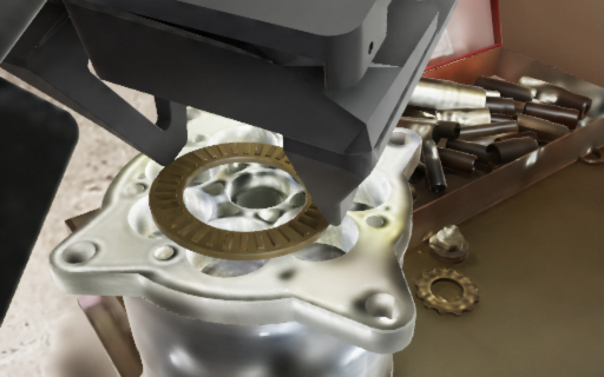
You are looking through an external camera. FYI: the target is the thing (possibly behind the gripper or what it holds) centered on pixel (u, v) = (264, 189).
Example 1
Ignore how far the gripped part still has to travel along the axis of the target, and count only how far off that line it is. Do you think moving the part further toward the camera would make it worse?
Yes
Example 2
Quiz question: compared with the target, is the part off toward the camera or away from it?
Toward it
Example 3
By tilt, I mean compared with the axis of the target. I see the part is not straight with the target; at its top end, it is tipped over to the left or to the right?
It is tipped to the right.
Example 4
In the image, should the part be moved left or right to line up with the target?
Right
